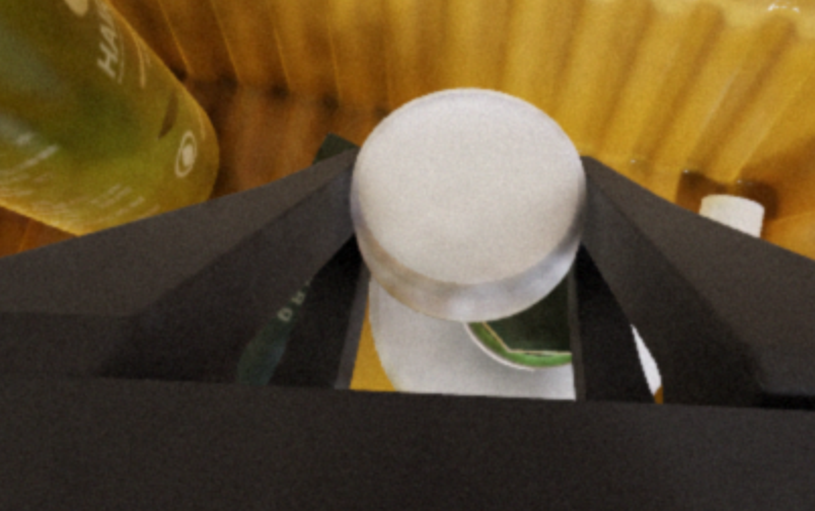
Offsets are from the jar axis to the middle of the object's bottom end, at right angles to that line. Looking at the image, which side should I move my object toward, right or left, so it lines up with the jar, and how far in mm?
Right, 12.1 mm

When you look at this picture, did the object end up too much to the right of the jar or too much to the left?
left

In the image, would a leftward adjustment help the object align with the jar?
No

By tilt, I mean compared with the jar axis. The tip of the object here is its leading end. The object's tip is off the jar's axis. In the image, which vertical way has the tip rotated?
Down

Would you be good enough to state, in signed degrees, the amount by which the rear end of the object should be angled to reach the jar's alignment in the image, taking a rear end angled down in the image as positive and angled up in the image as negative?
+15.6°

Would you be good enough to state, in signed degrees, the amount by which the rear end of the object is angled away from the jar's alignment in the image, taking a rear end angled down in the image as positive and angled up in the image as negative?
-15.6°

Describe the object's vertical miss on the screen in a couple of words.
Too far up
